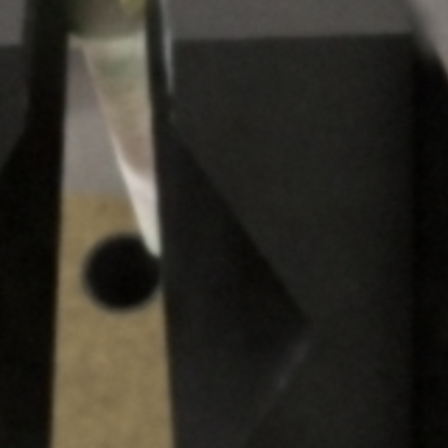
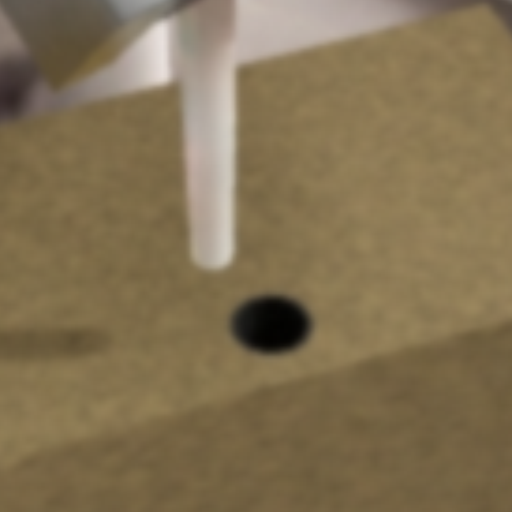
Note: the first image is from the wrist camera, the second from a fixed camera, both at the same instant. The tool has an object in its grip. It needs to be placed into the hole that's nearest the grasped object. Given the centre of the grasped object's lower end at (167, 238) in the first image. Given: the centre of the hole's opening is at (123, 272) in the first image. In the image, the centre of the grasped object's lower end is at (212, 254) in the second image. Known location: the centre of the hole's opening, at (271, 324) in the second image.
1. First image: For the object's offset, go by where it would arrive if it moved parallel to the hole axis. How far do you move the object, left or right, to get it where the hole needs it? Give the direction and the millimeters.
4 mm left
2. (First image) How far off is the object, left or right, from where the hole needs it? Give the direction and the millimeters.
4 mm right
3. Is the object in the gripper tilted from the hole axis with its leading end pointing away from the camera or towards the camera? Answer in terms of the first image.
Towards
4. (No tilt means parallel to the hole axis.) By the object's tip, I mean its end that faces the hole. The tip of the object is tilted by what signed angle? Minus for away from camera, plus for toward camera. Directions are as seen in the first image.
+2°
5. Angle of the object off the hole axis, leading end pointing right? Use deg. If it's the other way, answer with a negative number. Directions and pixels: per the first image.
-1
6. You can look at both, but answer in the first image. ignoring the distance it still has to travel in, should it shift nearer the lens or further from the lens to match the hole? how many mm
further from the lens, 3 mm
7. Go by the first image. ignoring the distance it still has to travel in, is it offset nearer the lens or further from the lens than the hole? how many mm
nearer the lens, 3 mm
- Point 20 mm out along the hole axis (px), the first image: (87, 163)
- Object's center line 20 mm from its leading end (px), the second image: (204, 65)
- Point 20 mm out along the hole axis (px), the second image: (266, 144)
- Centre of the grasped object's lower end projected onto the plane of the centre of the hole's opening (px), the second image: (216, 334)
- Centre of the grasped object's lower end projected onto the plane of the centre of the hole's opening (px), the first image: (180, 286)
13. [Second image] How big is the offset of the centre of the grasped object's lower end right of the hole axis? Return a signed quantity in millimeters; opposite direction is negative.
-5
